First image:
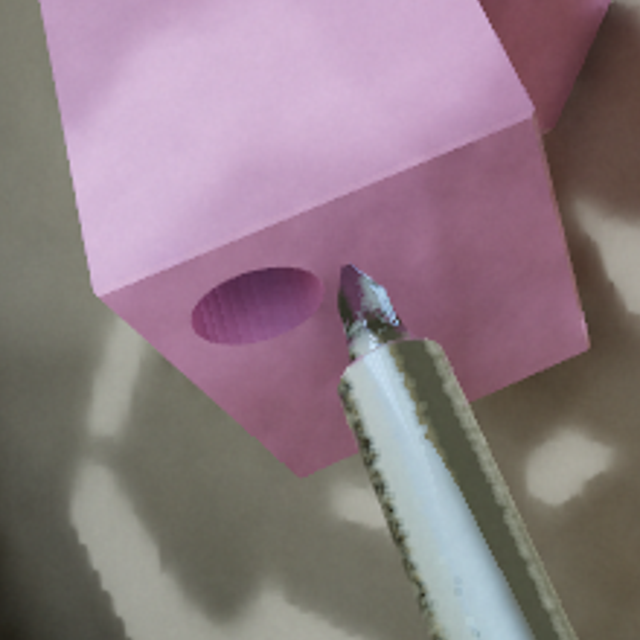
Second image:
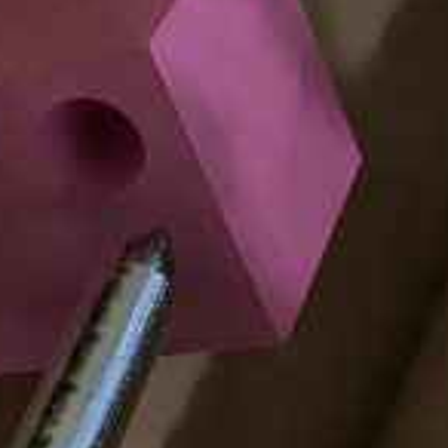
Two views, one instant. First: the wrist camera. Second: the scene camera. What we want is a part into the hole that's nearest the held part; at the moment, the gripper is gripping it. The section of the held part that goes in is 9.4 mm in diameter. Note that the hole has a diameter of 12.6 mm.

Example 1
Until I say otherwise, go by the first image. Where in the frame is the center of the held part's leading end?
[346, 267]
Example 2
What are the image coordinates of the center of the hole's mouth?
[259, 307]
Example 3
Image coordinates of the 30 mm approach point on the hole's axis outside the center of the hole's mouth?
[346, 610]
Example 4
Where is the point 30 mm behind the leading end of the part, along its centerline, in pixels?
[477, 576]
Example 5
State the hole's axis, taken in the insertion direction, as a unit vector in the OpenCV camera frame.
[-0.39, -0.75, 0.53]
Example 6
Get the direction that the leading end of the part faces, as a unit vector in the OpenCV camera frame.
[-0.44, -0.72, 0.53]
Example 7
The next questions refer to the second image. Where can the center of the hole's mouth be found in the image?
[90, 146]
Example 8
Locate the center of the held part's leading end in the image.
[165, 228]
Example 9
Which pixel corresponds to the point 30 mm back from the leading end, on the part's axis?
[77, 418]
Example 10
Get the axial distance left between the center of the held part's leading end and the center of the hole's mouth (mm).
3.9 mm
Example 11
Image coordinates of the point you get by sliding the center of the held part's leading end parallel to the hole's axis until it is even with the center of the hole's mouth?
[175, 207]
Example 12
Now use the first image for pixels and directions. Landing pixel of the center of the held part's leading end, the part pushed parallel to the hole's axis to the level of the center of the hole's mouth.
[334, 233]
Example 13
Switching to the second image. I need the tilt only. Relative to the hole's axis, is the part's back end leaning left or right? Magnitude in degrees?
right, 3°
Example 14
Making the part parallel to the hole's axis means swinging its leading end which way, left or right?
right
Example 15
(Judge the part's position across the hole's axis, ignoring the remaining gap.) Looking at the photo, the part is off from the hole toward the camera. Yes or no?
No
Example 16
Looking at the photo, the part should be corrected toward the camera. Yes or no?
Yes
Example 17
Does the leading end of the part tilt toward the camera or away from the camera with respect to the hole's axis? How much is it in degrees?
toward, 2°
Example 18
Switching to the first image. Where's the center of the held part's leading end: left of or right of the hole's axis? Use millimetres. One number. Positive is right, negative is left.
8.5
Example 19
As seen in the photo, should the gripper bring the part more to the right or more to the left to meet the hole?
It should bring it more to the left.
